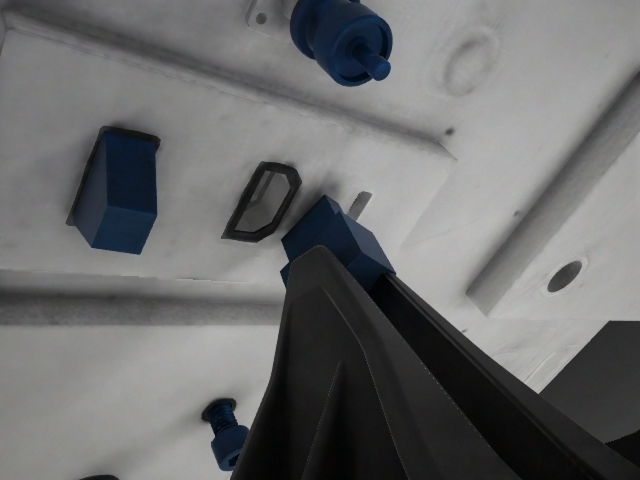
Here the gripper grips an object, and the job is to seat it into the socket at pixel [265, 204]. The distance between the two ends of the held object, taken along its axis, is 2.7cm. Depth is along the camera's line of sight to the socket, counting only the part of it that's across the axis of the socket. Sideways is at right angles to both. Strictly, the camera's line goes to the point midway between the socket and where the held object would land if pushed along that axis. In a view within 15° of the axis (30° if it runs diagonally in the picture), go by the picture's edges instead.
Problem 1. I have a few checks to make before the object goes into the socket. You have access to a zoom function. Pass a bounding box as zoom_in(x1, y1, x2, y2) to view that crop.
zoom_in(150, 90, 380, 320)
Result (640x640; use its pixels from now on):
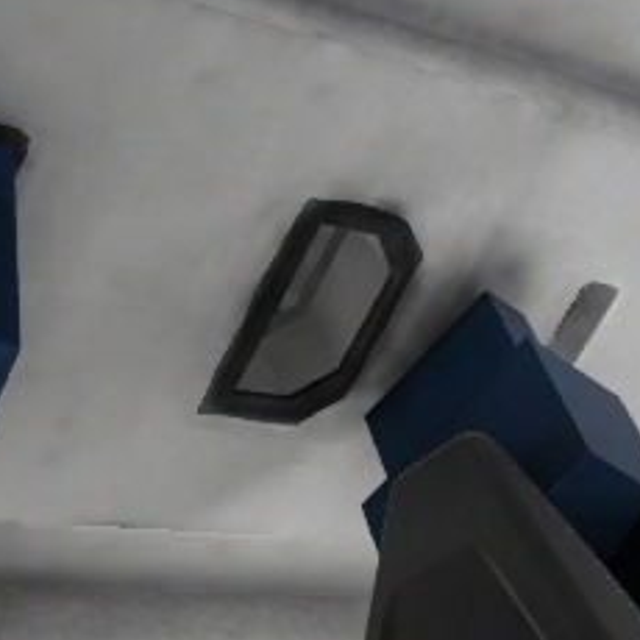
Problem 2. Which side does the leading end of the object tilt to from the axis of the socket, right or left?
right
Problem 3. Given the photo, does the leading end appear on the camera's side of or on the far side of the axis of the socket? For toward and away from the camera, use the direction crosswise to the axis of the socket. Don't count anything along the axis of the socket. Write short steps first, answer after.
Leading end at [454, 373], socket at [322, 317]
Gap along the axis ≈ 3.8 mm
Pushed straight in, it lands at [435, 347]
Its miss has a component of 88.7 px away from the camera
Scale that way ≈ 7.65 px/mm
Offset = 88.7 / 7.65 = 11.6 mm
Answer: far side
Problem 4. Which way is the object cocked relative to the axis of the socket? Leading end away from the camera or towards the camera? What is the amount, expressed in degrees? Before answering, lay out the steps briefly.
If it were straight, the object would be seen about 50° from end-on
It's seen about 40° from end-on
Its rear end leans 50 - 40 = 10° towards the camera, so its leading end points away from the camera
Answer: away, 10°
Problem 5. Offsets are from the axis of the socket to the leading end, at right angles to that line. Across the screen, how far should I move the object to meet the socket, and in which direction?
6.8 mm to the left
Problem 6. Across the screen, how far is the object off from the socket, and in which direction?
6.8 mm to the right
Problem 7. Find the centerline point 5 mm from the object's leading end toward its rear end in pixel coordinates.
[469, 406]
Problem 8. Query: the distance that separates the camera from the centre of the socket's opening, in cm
14.4 cm
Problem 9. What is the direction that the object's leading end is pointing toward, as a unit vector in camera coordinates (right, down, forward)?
[-0.28, -0.60, 0.75]
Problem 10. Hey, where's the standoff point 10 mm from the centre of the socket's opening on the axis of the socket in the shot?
[369, 390]
